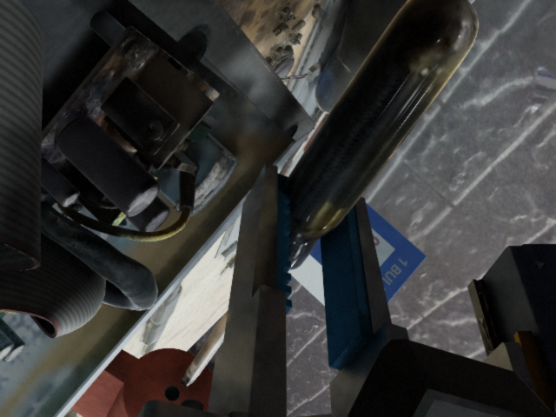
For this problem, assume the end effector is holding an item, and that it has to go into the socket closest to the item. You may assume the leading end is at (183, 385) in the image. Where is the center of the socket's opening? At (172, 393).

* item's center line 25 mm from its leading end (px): (202, 358)
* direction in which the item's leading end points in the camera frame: [-0.40, 0.61, 0.68]
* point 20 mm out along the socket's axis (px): (184, 375)
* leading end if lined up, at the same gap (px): (174, 391)
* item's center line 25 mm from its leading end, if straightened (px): (200, 362)
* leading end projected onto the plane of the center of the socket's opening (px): (182, 388)
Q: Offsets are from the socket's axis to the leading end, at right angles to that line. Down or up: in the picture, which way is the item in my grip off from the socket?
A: up
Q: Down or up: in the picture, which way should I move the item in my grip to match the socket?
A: down
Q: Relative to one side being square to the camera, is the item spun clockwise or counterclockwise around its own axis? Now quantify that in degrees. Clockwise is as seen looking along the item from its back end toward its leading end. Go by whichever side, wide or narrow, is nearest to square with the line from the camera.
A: clockwise, 22°
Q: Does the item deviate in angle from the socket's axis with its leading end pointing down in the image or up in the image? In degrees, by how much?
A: down, 4°
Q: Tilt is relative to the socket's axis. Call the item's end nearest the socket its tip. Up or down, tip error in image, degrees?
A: Down 4°
